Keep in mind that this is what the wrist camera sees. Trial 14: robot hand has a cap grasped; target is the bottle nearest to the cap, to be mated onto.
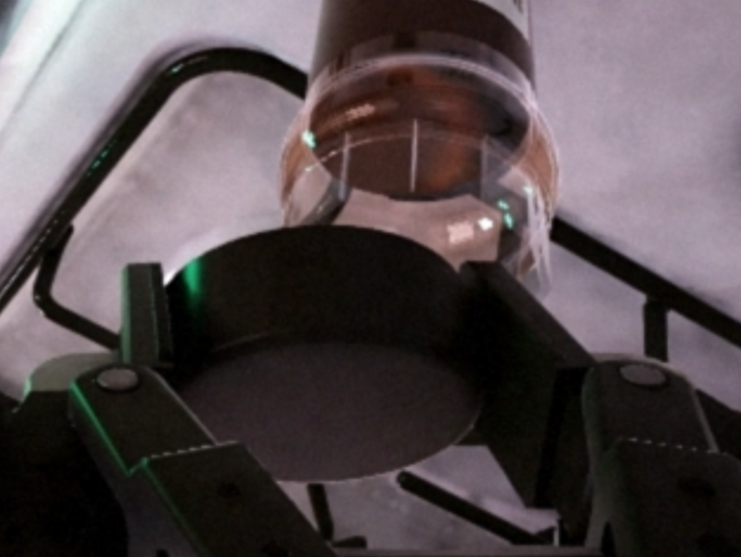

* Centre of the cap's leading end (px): [306, 316]
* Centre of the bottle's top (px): [407, 280]
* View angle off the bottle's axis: 49.3°
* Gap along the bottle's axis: 10.6 mm
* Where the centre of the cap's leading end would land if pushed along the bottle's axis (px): [313, 267]
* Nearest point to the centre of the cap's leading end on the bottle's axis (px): [405, 330]
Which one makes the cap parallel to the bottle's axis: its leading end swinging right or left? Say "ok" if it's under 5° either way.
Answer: Right
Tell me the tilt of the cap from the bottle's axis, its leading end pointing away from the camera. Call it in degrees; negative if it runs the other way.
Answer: -5.9
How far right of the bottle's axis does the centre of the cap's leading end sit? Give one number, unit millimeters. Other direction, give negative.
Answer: -15.6
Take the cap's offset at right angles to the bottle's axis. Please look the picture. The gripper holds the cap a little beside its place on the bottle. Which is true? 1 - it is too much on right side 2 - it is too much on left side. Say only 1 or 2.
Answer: 2
